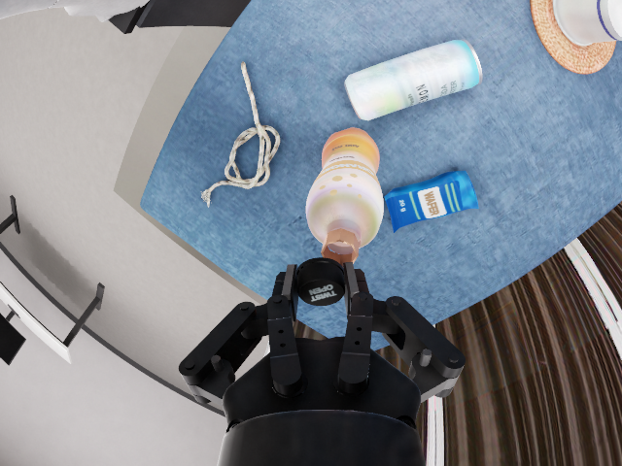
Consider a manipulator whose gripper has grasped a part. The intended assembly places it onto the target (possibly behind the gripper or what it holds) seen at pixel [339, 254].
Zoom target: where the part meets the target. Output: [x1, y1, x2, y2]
[290, 210, 390, 310]
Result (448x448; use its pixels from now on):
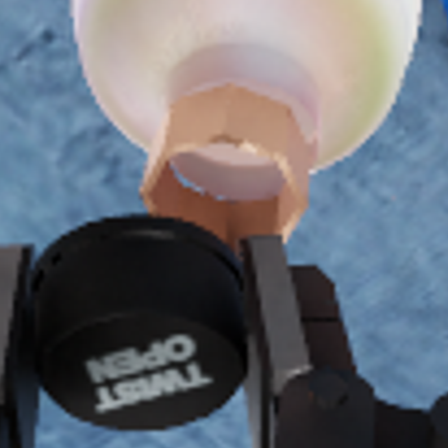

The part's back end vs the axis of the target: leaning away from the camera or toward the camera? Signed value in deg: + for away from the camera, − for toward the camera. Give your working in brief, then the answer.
If it were straight, the part would be seen about 46° from end-on
It's seen about 50° from end-on
Its back end leans 50 - 46 = 4° away from the camera, so its leading end points toward the camera
=> 4

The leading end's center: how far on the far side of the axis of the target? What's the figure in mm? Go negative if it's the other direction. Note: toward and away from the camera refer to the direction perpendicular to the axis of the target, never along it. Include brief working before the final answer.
Leading end at [137, 287], target at [223, 201]
Gap along the axis ≈ 19.1 mm
Pushed straight on, it lands at [154, 205]
Its miss has a component of 17.0 px away from the camera
Scale that way ≈ 4.58 px/mm
Offset = 17.0 / 4.58 = 3.7 mm
=> 3.7

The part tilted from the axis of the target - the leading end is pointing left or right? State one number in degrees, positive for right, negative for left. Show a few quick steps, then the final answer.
Leading end at [137, 287]
10 mm back along its center line: [138, 338]
If it were straight, that would be at [126, 334]
The difference has a component of 12.4 px right
At about 6.76 px/mm, that's 12.4 / 6.76 = 1.8 mm
Its back end leans asin(1.8 / 10) = 10° that way, so its leading end points left
=> -10
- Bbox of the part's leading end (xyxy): [29, 214, 243, 351]
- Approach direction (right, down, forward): [0.18, -0.59, 0.79]
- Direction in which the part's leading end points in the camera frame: [0.00, -0.67, 0.74]
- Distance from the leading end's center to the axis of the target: 11.5 mm
